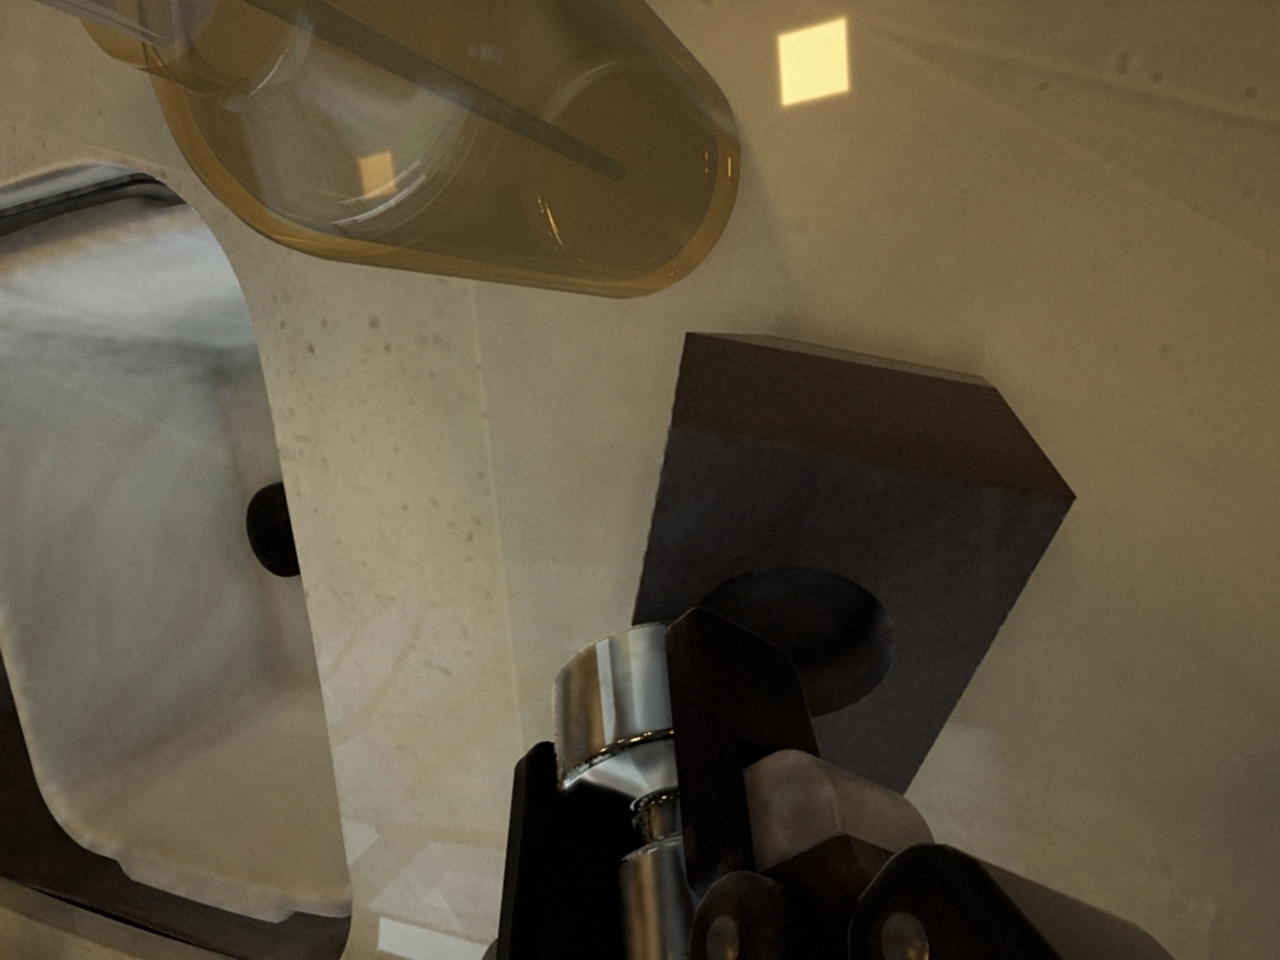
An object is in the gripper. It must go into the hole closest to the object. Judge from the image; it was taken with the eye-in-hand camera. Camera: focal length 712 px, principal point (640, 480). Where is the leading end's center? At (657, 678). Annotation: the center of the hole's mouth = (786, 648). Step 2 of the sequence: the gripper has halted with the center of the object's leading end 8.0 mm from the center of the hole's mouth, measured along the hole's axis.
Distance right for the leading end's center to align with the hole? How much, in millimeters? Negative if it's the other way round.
22.3
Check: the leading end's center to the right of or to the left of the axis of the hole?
left
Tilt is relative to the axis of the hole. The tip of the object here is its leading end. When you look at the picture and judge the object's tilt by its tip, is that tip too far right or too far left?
The tip is too far left.
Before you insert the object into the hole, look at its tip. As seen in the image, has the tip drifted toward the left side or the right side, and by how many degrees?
The left side, 13.2 degrees
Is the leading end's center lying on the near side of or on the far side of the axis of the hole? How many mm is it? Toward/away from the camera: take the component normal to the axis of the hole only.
0.6 mm to the far side
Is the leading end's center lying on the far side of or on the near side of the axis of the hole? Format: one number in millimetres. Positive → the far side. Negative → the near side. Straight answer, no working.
0.6
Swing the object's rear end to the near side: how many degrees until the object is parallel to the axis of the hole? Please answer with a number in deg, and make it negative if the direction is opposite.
13.4
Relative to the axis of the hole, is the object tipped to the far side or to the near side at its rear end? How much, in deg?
13.4 deg to the far side
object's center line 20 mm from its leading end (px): (676, 796)
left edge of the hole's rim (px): (682, 643)
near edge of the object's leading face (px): (657, 617)
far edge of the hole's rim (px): (781, 718)
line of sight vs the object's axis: 60.5 deg
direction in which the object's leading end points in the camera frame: [-0.13, -0.69, 0.71]
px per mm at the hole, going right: 5.8
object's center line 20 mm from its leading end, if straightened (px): (644, 781)
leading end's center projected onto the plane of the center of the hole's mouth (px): (661, 644)
